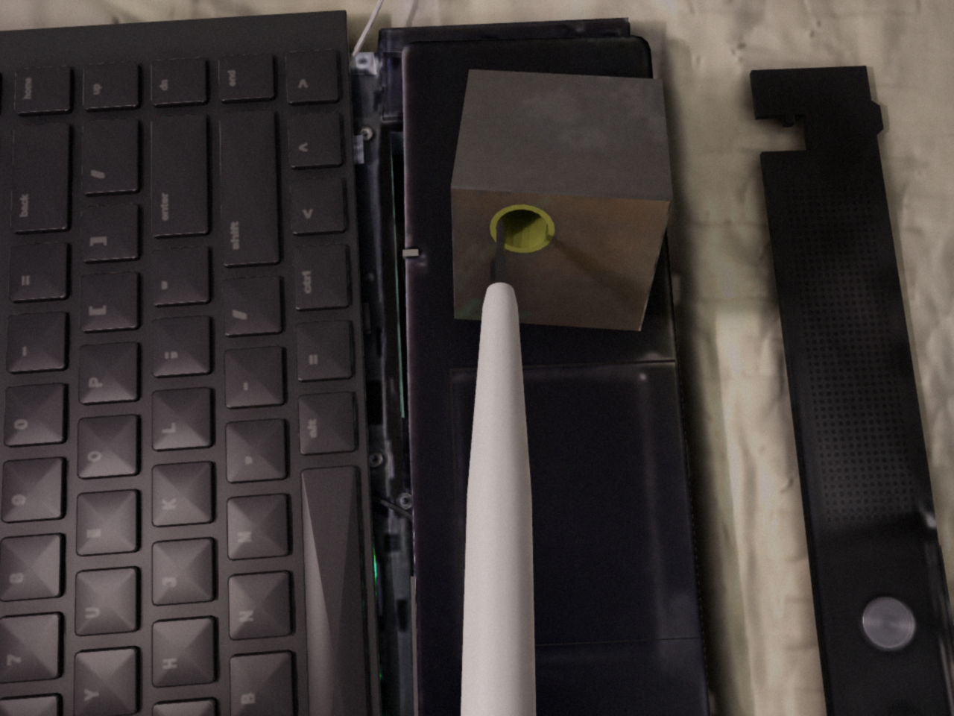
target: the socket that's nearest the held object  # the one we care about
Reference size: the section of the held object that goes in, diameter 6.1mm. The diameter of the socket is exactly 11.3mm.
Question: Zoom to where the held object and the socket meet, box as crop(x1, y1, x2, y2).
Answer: crop(440, 150, 640, 350)
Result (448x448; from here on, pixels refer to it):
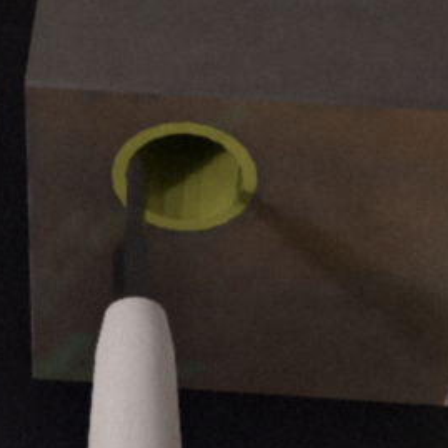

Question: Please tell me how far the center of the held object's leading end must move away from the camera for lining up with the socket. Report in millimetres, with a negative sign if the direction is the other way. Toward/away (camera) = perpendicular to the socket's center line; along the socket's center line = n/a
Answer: 6.2

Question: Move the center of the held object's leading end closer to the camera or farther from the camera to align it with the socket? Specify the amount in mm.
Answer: 6.2 mm farther

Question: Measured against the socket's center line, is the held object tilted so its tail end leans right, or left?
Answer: Right

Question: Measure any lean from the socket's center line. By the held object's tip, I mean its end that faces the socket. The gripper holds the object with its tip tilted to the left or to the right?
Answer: The tip is tilted to the left.
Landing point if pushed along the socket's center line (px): [139, 124]
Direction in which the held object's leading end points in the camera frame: [0.02, -0.81, 0.58]

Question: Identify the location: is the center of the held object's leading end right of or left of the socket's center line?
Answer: Left

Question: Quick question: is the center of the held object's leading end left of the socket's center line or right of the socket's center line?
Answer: Left
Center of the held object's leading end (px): [136, 154]
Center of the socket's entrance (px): [184, 178]

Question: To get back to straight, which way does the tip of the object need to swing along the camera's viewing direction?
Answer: Away from the camera

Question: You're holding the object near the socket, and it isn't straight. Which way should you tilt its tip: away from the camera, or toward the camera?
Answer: away
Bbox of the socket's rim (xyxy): [125, 133, 243, 220]
